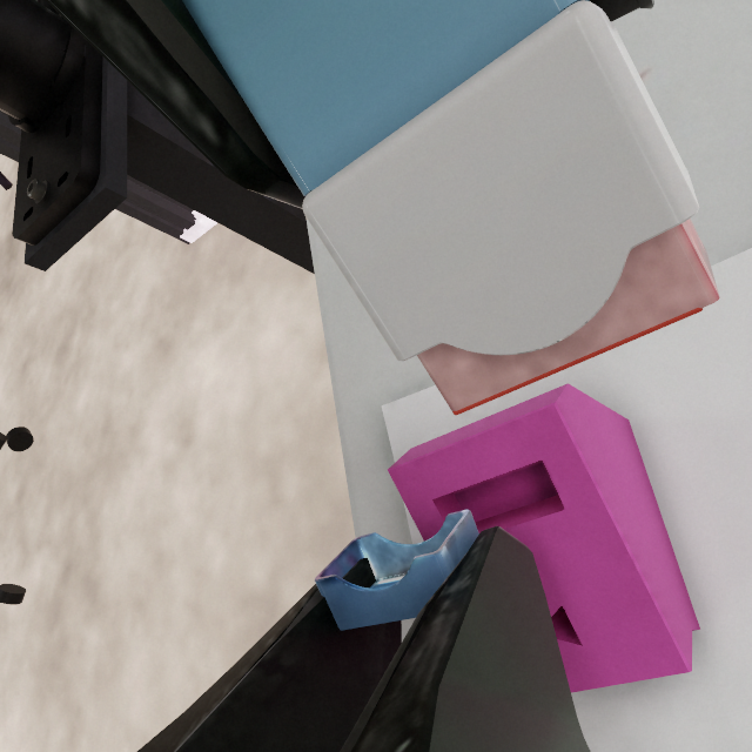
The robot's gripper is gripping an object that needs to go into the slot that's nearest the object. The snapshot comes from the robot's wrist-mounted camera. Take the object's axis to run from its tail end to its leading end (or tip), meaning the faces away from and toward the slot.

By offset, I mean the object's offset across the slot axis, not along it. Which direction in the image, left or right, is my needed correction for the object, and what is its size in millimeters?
Right, 7.4 mm
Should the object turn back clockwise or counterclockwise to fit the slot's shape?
counterclockwise
